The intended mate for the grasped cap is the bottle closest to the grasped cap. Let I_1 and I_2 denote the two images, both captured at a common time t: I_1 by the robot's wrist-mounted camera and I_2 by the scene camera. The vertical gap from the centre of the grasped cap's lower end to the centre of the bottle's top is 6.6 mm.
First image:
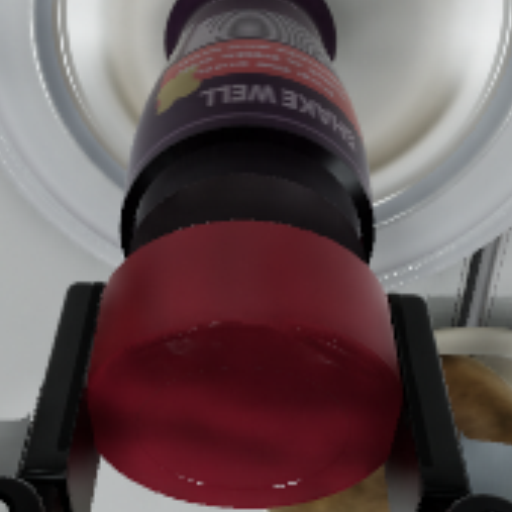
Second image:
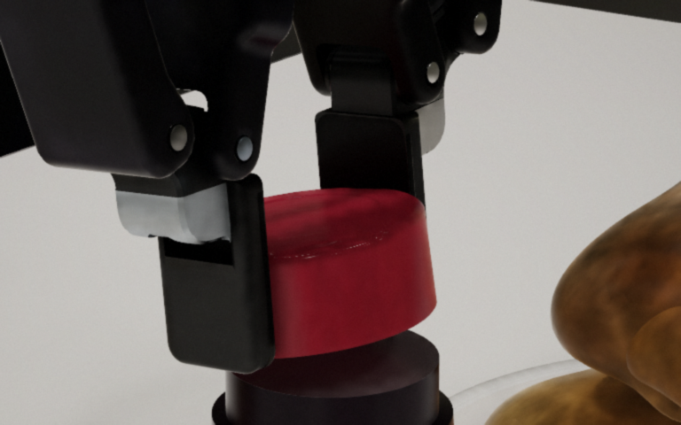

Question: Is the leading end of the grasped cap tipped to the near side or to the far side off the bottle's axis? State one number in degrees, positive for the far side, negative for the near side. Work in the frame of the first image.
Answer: -9

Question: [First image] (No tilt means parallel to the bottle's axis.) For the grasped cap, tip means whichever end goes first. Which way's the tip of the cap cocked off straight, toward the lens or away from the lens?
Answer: Toward

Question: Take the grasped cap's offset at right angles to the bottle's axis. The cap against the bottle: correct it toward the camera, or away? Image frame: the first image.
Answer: toward the camera

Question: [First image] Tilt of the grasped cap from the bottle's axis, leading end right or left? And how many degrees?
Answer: 1° left
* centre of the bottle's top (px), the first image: (245, 276)
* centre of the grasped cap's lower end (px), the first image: (243, 324)
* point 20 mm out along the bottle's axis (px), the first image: (244, 358)
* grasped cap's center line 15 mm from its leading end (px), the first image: (242, 399)
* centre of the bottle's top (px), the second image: (332, 356)
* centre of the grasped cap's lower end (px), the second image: (311, 319)
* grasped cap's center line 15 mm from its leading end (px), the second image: (301, 245)
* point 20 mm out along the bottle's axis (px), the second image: (331, 260)
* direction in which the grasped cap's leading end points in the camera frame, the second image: [0.13, 0.96, 0.24]
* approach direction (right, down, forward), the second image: [0.01, 0.95, 0.32]
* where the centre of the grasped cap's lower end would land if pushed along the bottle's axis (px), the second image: (311, 350)
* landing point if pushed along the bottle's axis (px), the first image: (243, 299)

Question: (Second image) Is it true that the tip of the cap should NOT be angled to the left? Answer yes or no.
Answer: no

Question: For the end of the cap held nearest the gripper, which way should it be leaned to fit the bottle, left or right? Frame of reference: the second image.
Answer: right
